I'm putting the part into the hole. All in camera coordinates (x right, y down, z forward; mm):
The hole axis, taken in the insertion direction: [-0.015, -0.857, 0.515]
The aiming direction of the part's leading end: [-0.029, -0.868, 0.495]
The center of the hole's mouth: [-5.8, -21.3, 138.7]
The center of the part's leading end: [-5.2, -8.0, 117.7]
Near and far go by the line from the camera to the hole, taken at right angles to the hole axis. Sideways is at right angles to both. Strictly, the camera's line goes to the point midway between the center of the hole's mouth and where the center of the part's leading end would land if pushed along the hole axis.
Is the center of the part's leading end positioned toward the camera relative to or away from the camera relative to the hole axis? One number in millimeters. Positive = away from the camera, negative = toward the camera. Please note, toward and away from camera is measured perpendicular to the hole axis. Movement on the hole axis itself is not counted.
-11.1
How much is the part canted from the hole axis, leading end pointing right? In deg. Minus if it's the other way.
-1
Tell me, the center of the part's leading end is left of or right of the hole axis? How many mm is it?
0.3 mm left
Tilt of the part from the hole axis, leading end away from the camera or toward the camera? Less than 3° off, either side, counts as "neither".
neither
